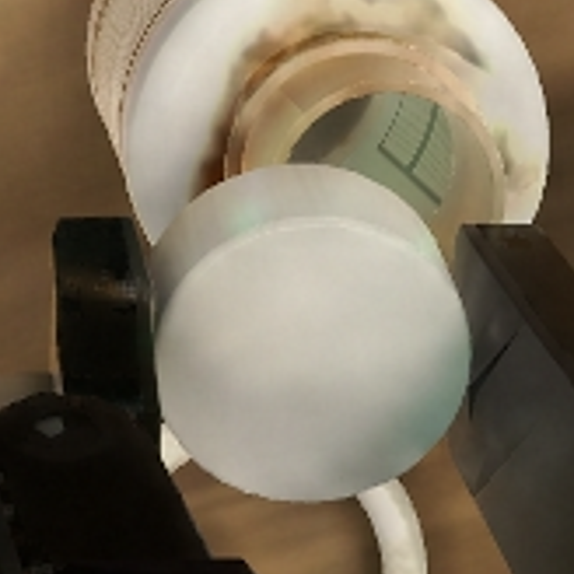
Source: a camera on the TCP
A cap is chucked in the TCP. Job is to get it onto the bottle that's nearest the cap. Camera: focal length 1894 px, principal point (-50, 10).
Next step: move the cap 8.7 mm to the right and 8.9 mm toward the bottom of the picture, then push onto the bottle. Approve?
No. That move goes the wrong way. Swing the cap's back end 9.8° toward the top of the picture, pivoting on its leading end. Move the cap 8.7 mm to the right and 8.9 mm toward the top of the picture. Then slide it straight on.
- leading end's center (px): (291, 304)
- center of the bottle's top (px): (386, 197)
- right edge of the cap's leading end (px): (447, 306)
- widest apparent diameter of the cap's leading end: 312 px
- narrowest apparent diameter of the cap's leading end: 277 px
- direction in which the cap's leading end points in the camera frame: [0.03, -0.30, 0.95]
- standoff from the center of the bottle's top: 3.2 mm
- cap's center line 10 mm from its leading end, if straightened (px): (311, 339)
